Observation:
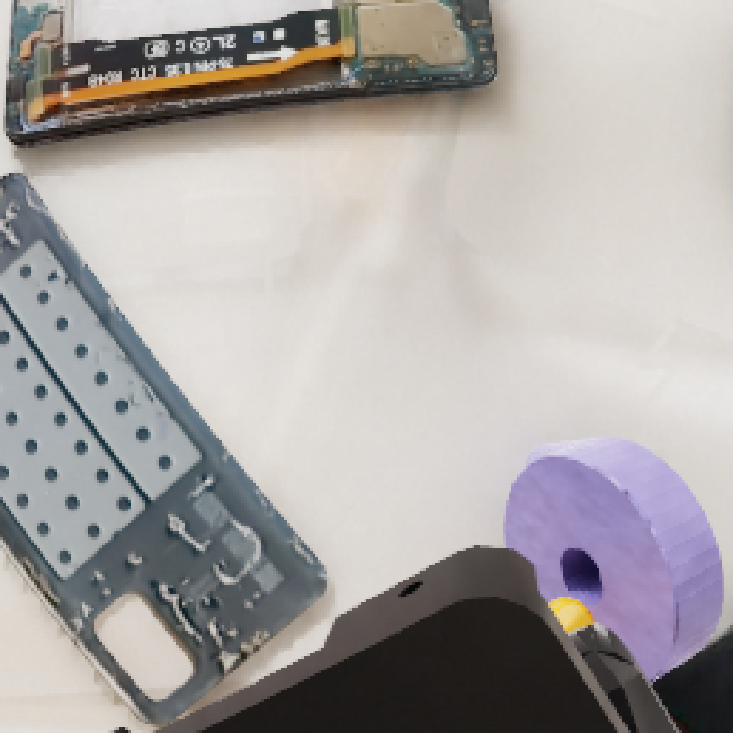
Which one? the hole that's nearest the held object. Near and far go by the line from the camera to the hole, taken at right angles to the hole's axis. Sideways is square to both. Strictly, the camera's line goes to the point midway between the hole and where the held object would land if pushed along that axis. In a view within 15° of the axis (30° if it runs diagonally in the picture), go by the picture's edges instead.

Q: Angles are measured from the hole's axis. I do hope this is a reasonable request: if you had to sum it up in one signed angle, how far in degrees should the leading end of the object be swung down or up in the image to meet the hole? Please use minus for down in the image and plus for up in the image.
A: -13°
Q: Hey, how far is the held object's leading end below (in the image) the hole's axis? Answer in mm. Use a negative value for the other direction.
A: 7.5
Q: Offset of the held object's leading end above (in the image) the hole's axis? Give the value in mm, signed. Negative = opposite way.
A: -7.5
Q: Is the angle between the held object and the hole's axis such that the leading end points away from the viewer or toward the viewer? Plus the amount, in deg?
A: 10° toward
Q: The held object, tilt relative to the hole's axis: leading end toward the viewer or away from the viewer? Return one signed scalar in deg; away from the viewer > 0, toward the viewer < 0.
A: -10
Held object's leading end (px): (582, 614)
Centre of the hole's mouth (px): (581, 576)
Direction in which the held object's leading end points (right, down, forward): [0.73, -0.47, 0.50]
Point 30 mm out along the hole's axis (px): (469, 628)
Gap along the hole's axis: 3.0 mm
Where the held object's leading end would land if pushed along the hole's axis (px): (592, 609)
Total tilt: 16°
